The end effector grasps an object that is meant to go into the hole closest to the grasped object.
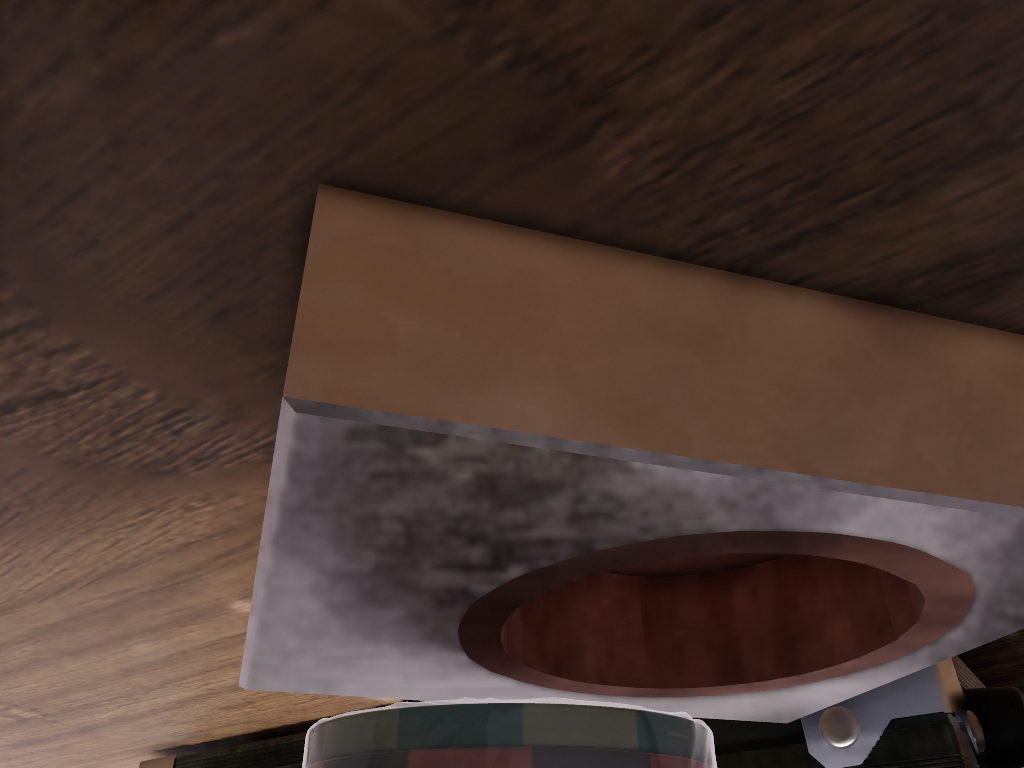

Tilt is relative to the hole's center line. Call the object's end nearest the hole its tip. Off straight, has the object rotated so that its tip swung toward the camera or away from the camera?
Toward the camera

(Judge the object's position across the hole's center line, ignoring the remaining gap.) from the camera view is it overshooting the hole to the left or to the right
to the left
